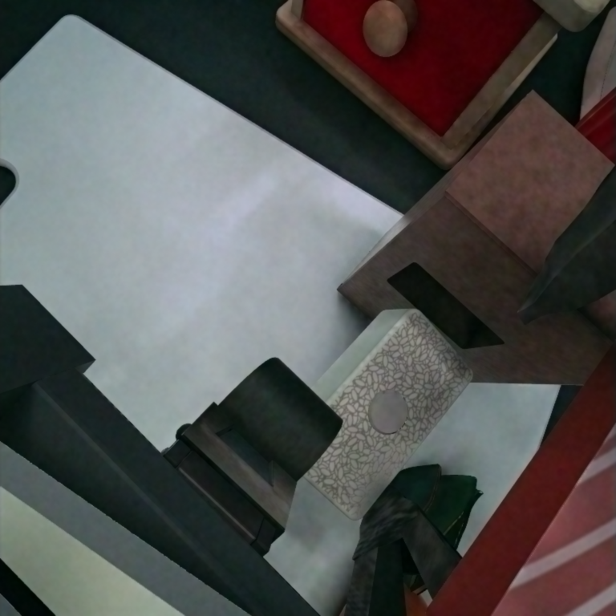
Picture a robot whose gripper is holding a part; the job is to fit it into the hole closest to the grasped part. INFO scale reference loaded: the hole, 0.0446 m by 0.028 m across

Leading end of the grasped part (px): (429, 338)
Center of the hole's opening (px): (440, 309)
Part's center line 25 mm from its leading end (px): (392, 384)
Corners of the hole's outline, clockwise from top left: (385, 280), (414, 260), (506, 343), (462, 349)
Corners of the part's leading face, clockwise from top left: (386, 307), (417, 305), (476, 372), (439, 365)
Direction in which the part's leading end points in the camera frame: [0.67, -0.71, 0.23]
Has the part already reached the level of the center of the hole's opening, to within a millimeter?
No
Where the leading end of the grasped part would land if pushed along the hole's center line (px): (441, 322)
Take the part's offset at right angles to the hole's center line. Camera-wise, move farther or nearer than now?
Nearer
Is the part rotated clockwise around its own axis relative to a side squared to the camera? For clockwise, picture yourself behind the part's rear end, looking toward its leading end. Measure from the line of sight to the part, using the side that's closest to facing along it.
Yes
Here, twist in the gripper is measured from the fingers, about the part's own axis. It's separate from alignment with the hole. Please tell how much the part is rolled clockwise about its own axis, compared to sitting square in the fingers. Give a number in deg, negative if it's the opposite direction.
11
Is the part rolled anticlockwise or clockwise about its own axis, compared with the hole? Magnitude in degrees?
11° clockwise
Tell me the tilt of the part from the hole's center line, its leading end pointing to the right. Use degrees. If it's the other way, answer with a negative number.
2
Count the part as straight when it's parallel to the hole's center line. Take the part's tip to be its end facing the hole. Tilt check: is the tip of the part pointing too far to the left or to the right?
right
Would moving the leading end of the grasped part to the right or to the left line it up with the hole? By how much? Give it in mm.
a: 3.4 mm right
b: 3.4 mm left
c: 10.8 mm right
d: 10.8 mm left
b
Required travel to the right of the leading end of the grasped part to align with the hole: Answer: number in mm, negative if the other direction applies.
-3.4
